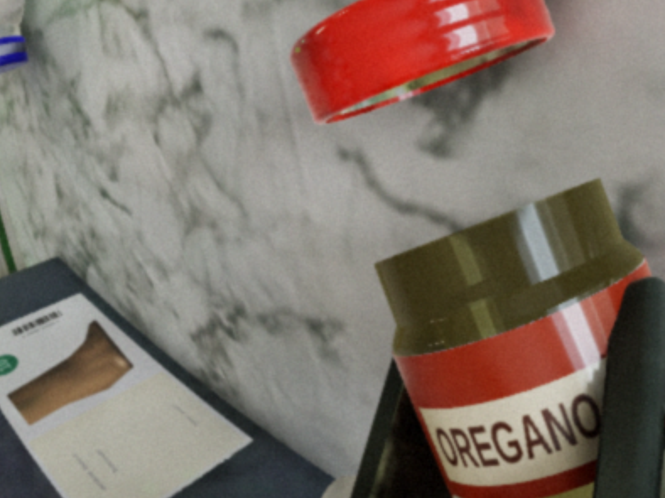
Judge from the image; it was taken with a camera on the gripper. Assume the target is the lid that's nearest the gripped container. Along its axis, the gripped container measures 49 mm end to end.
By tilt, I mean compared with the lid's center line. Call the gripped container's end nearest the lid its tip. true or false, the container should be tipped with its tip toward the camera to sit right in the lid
true
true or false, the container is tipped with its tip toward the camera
false
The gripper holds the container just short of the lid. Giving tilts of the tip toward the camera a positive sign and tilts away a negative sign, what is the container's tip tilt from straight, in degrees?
-11.0°
